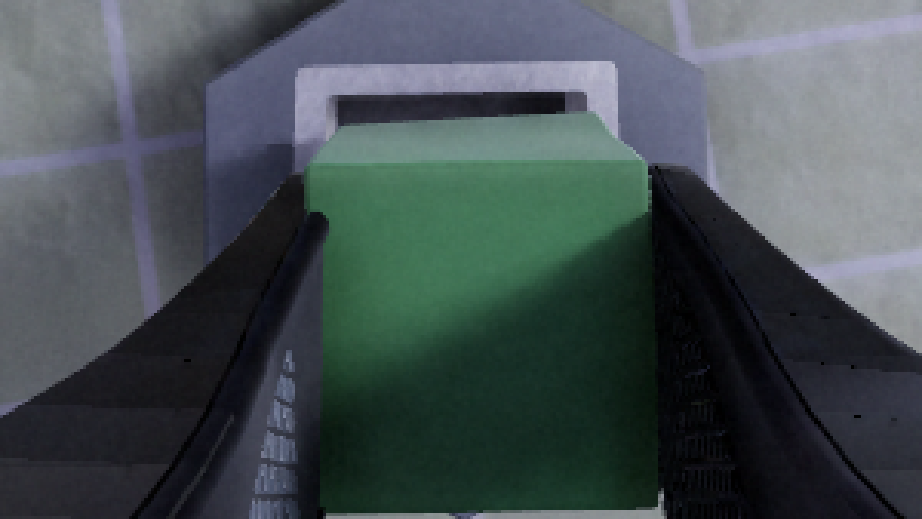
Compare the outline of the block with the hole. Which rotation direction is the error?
Counterclockwise

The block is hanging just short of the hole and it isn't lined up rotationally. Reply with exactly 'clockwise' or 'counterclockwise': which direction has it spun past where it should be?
counterclockwise

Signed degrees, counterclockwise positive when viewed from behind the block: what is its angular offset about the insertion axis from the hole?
+2

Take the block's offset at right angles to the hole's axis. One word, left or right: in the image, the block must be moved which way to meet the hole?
left

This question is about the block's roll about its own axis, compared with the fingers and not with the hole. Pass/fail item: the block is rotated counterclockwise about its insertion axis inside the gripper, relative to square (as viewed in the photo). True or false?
True

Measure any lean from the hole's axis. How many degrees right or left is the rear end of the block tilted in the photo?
2° left.

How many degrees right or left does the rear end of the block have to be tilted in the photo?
2° right.

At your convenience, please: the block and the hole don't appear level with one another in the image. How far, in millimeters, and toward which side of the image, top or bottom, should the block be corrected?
Toward the top, 1 mm

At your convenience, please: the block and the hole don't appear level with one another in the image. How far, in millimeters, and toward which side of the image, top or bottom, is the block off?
Toward the bottom, 1 mm
